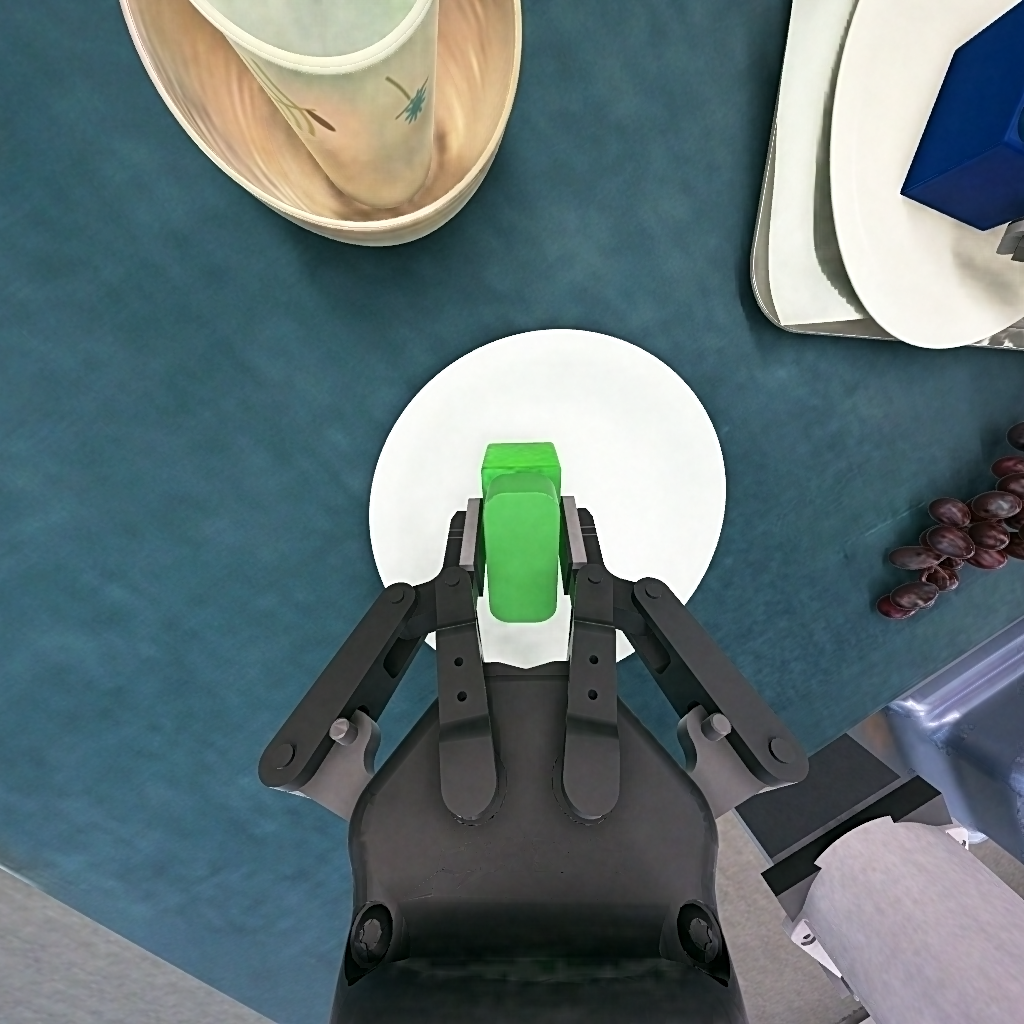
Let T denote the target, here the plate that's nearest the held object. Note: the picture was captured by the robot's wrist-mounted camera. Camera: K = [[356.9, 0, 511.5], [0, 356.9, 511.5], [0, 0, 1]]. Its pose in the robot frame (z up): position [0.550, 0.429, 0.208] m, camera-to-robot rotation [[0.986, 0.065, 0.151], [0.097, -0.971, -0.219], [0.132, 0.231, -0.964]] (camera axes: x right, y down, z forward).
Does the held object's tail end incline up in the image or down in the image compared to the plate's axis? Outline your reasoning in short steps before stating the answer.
Leading end at (521, 502)
50 mm back along its center line: (522, 554)
If it were straight, that would be at (541, 528)
The difference has a component of 26.9 px down in the image
At about 2.4 px/mm, that's 26.9 / 2.4 = 11.2 mm
Its tail end leans asin(11.2 / 50) = 13° that way, so its leading end points up in the image
Final answer: Down
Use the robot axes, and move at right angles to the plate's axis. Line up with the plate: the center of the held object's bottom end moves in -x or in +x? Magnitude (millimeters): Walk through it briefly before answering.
Move right ≈ 23.9 mm, along [1.00, 0.10, 0.00]
Move down in the image ≈ 17.2 mm, along [0.10, -1.00, 0.00]
x: 23.9 × 1.0 + 17.2 × 0.1 = 25.6 mm
Final answer: 25.6 mm +x
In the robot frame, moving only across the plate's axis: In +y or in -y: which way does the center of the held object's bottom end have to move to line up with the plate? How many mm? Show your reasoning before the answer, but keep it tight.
Move right ≈ 23.9 mm, along [1.00, 0.10, 0.00]
Move down in the image ≈ 17.2 mm, along [0.10, -1.00, 0.00]
y: 23.9 × 0.1 + 17.2 × -1.0 = -14.8 mm
Final answer: 14.8 mm -y
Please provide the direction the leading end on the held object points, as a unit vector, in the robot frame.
[0.12, 0.24, -0.96]
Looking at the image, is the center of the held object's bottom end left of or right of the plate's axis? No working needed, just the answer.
Left
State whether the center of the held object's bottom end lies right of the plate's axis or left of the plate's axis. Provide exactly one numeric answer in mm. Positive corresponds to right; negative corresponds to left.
-23.9
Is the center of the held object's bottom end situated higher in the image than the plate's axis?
Yes
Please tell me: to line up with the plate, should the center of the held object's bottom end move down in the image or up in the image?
Down
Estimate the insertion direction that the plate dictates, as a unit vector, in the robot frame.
[0.00, 0.00, -1.00]
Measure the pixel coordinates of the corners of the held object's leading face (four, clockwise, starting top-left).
(487, 442), (554, 441), (551, 553), (493, 554)
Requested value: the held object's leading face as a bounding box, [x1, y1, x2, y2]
[487, 441, 554, 554]
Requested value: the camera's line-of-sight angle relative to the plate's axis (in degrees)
22
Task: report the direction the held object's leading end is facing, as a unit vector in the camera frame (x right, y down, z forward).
[0.02, -0.44, 0.90]
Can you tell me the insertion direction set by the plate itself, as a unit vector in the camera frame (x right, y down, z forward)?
[-0.13, -0.23, 0.96]
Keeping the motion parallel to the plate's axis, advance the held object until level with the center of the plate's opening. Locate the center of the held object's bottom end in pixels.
(518, 498)
